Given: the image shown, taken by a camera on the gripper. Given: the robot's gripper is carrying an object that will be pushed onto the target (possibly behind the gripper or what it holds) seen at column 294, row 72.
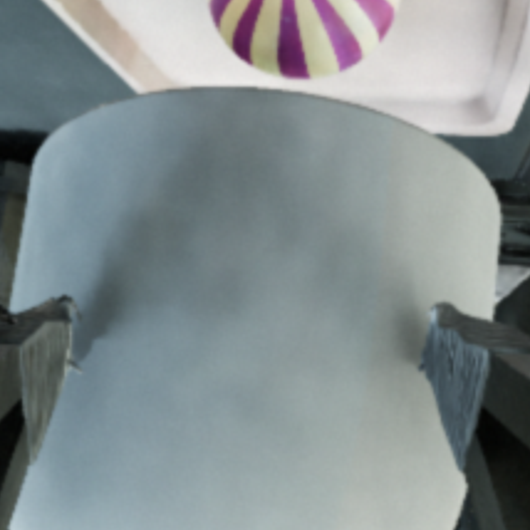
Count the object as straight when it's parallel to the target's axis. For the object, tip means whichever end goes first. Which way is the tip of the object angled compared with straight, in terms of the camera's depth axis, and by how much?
Away from the camera, 15.2°

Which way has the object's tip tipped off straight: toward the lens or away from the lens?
Away from the lens, by 15.2°.

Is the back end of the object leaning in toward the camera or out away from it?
toward

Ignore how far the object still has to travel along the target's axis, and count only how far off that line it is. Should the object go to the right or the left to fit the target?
It should go to the right.

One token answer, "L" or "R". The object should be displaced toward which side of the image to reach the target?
R

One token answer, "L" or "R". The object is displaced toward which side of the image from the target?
L
